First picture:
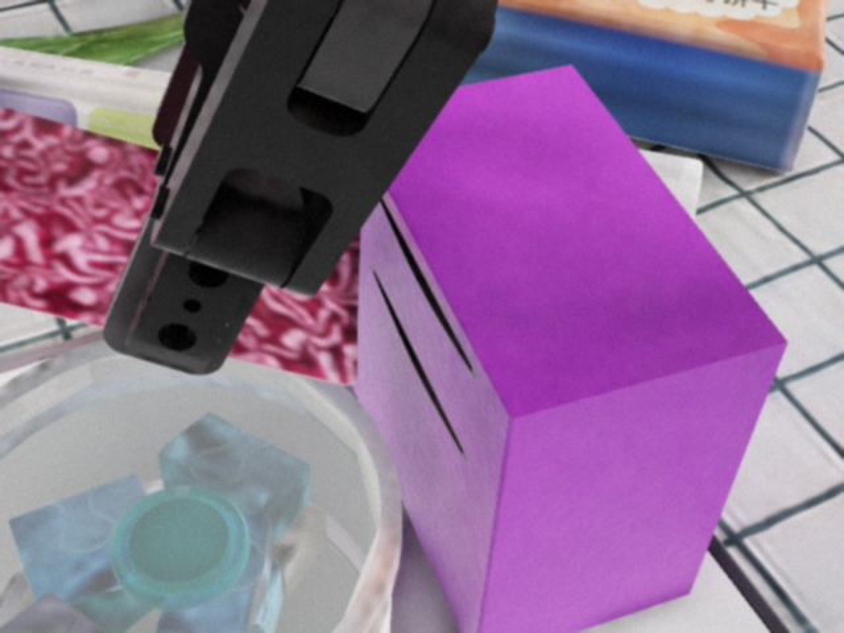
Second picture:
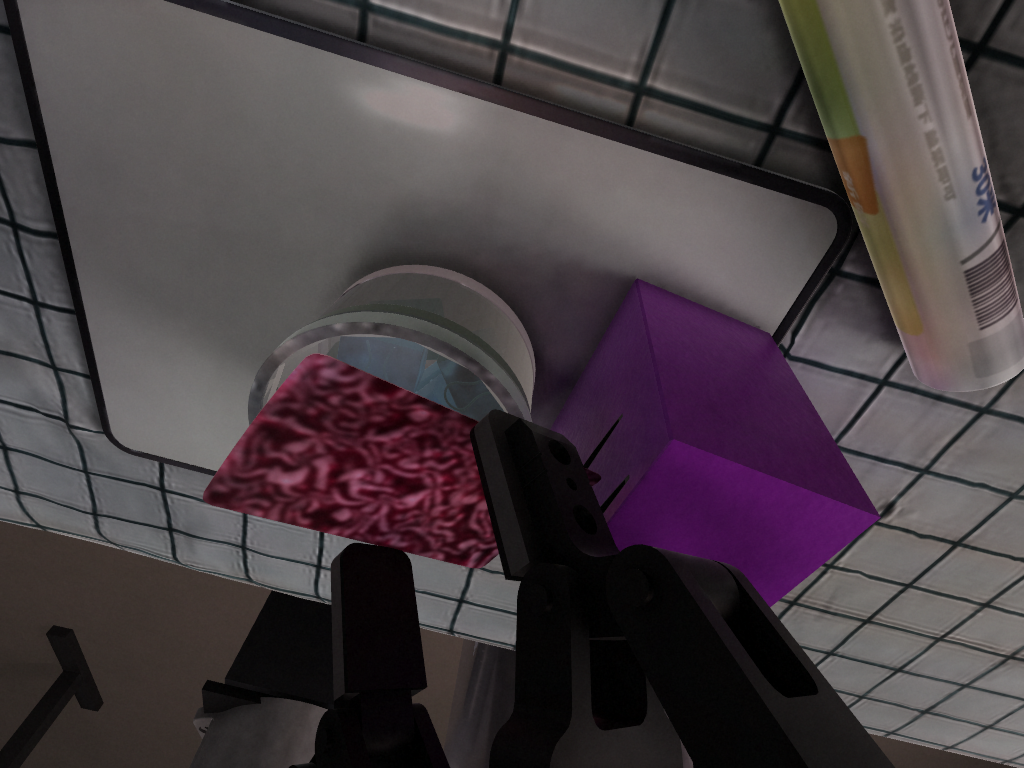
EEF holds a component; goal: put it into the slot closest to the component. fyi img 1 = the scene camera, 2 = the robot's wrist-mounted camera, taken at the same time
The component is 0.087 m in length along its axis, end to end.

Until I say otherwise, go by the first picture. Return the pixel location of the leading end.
[359, 293]
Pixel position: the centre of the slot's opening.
[419, 276]
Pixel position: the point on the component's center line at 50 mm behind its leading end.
[121, 233]
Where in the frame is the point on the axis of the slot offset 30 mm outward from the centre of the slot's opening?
[284, 309]
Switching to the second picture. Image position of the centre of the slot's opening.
[579, 539]
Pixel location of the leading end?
[537, 525]
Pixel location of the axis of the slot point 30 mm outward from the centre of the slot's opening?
[488, 507]
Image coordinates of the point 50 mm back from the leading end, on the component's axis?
[397, 477]
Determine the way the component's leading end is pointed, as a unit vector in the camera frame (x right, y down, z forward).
[0.74, 0.39, 0.55]
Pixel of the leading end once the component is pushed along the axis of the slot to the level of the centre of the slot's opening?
[578, 539]
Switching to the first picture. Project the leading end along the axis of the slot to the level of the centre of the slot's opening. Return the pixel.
[420, 278]
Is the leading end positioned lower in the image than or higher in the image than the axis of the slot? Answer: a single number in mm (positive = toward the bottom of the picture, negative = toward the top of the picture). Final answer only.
0
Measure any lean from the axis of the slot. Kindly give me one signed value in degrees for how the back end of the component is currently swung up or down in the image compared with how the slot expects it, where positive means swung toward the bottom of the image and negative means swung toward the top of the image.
-27°
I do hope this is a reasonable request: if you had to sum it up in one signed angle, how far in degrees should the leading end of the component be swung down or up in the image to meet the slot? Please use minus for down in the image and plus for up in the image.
+27°
